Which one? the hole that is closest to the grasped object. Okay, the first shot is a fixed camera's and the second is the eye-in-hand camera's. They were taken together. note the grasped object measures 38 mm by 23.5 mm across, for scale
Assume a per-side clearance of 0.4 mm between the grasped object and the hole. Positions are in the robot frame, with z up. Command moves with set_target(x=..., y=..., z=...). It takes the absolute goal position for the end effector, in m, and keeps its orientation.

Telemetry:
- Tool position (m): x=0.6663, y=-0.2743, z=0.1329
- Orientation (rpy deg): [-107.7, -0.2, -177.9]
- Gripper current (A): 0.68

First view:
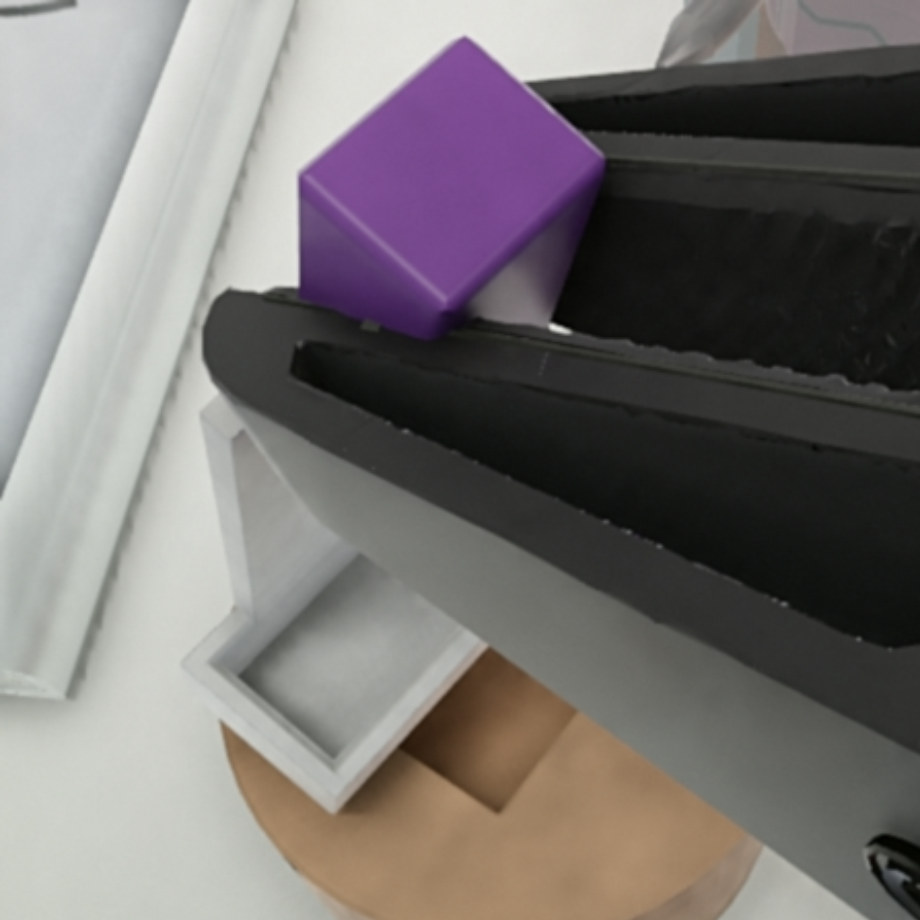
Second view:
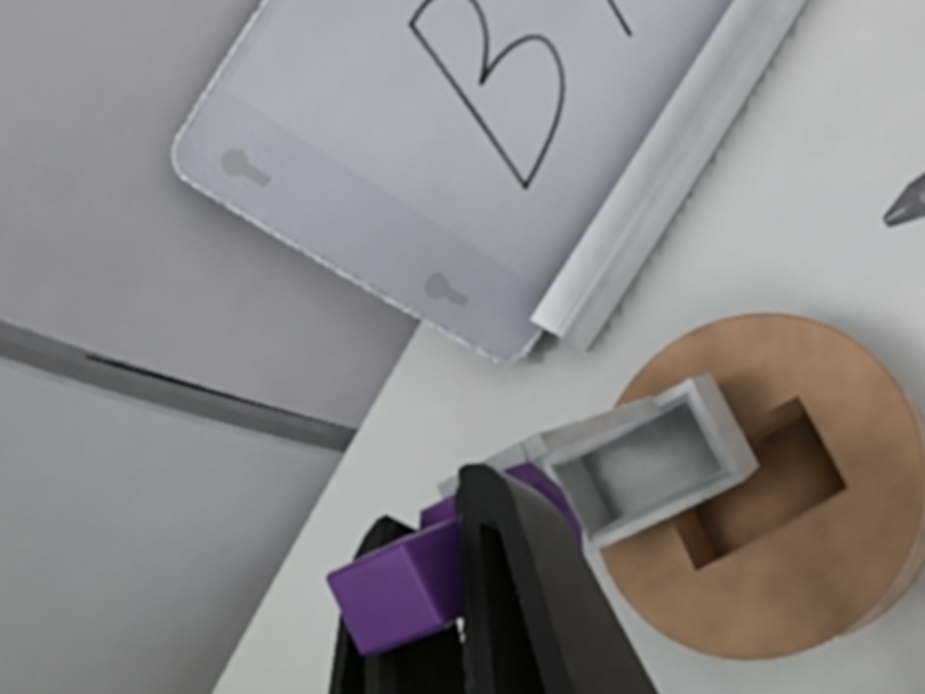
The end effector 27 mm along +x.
set_target(x=0.6933, y=-0.2743, z=0.1329)

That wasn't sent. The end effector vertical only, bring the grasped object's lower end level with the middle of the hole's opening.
set_target(x=0.6663, y=-0.2743, z=0.1233)
